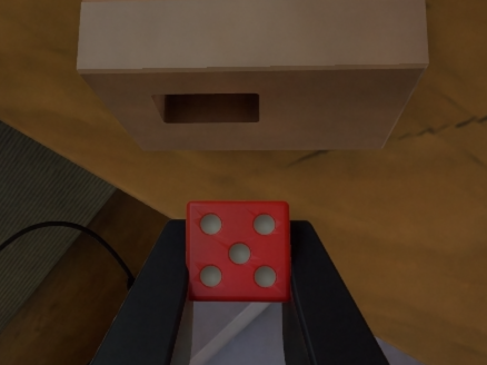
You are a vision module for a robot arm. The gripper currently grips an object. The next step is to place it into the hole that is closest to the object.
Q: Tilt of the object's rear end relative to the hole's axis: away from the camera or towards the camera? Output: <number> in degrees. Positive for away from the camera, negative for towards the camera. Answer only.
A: +2
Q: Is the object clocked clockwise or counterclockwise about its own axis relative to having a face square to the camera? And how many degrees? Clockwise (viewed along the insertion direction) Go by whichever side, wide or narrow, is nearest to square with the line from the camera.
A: Counterclockwise, 3°
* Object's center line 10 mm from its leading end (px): [237, 270]
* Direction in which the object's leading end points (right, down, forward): [0.01, -0.98, 0.22]
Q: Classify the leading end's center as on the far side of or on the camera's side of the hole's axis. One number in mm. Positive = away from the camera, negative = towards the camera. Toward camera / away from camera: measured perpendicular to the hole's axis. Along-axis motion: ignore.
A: -11
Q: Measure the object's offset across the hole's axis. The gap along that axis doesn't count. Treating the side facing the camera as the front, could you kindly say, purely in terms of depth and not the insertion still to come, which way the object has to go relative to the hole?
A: Toward the back
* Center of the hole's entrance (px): [208, 109]
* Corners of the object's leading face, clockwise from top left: [183, 199], [289, 200], [287, 211], [194, 211]
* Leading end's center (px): [238, 206]
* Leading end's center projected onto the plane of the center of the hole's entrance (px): [239, 89]
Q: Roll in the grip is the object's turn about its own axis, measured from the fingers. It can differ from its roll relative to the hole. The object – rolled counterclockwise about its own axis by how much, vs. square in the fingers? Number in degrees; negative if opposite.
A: +4
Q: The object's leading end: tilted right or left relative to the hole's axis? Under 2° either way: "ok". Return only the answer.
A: ok
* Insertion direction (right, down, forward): [0.02, -0.97, 0.25]
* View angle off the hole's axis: 73°
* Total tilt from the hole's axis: 2°
